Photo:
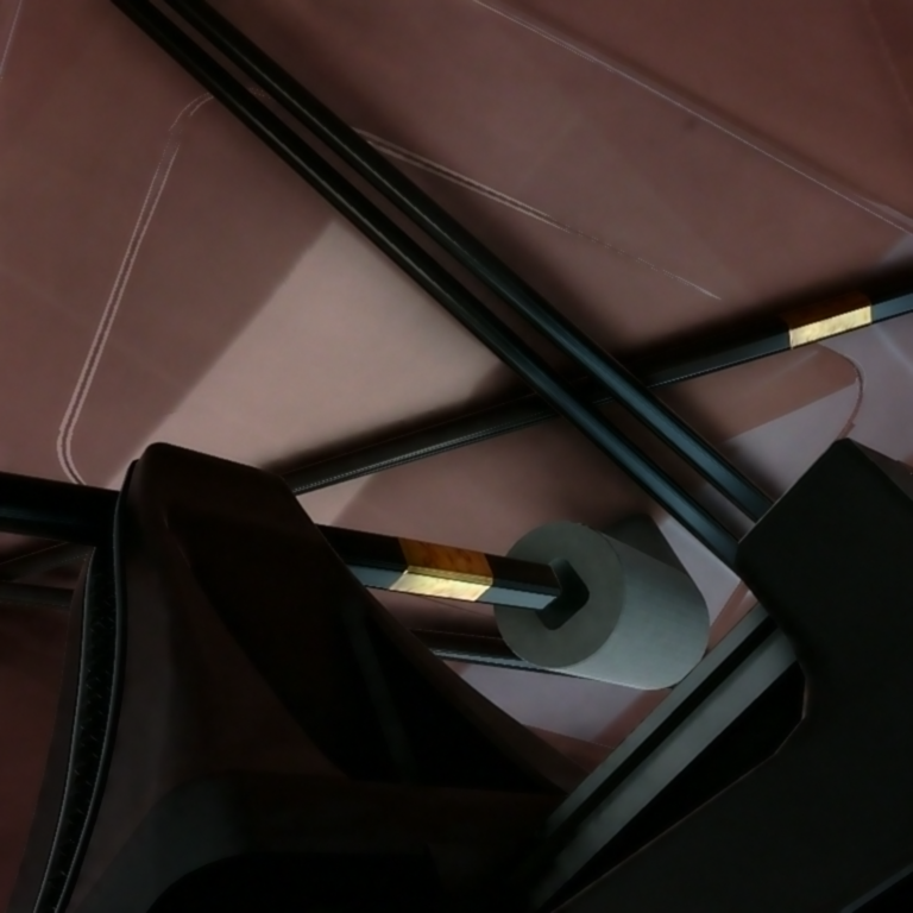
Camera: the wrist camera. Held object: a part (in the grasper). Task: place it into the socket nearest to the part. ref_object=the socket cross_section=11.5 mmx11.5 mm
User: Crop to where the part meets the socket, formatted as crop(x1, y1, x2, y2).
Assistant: crop(400, 450, 620, 670)
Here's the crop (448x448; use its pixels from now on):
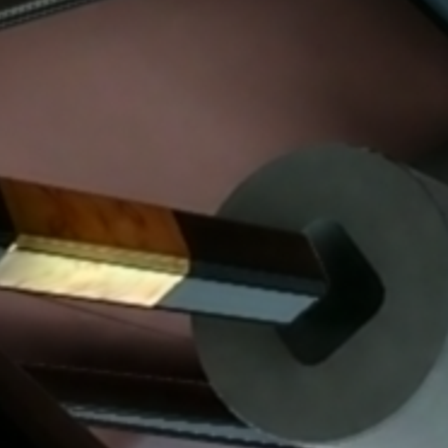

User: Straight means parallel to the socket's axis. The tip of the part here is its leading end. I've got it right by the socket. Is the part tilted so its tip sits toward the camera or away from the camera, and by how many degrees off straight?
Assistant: Tip toward the camera, 12°

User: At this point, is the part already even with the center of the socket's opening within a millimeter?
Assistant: no
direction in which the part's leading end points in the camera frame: [0.72, 0.19, 0.67]

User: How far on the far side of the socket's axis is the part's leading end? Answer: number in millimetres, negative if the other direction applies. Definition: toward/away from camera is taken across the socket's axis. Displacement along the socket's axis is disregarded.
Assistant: -3.1

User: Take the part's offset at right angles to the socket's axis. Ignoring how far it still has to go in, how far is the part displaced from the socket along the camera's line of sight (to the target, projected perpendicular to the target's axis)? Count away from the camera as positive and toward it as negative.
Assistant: -3.1 mm
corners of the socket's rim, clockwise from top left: (243, 285), (327, 206), (394, 297), (306, 377)
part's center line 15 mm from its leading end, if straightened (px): (213, 250)
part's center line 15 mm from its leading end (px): (180, 261)

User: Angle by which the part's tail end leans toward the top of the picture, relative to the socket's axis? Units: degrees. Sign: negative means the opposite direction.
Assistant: -7

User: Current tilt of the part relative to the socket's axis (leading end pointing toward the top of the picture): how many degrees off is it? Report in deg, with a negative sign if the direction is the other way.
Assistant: 7
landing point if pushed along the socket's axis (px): (345, 297)
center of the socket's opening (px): (317, 291)
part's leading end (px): (296, 279)
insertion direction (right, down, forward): [0.54, 0.27, 0.80]

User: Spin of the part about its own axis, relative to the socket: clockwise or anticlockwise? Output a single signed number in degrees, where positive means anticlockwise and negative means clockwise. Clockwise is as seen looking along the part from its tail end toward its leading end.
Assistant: -9

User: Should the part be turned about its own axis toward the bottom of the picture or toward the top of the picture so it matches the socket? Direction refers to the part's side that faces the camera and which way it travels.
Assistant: up
